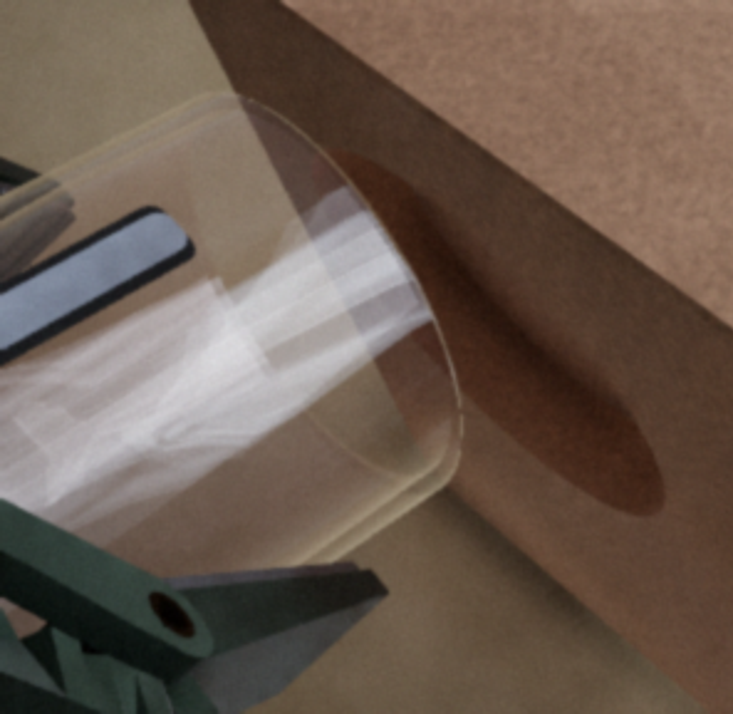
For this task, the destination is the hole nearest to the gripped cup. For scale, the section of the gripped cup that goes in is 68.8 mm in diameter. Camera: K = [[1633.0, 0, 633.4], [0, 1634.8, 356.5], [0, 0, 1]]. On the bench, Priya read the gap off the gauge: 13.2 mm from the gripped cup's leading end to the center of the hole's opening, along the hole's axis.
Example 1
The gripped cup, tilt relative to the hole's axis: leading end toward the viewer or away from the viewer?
Away

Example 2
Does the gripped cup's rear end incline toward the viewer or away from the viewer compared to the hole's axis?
Toward

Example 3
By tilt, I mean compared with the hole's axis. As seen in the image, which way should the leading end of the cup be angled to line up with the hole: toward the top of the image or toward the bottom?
top

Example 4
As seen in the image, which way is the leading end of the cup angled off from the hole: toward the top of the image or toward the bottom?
bottom

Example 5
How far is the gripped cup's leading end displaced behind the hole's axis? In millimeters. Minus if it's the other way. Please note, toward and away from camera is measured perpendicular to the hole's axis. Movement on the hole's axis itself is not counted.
+6

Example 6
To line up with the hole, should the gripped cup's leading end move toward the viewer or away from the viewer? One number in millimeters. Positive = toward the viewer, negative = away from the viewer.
+6

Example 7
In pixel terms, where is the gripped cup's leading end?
(316, 298)

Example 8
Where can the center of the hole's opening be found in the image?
(484, 340)

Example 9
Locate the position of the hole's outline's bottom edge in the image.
(649, 516)

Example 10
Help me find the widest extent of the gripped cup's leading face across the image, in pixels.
461 px

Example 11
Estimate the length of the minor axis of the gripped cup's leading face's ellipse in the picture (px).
179 px

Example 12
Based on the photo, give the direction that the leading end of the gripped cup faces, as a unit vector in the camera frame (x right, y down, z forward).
[0.70, -0.49, 0.51]

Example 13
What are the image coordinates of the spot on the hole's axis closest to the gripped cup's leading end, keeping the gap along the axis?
(422, 399)

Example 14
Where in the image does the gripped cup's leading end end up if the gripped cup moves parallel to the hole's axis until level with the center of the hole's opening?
(379, 242)

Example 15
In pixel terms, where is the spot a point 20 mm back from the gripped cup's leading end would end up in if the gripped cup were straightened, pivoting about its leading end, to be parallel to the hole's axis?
(217, 388)
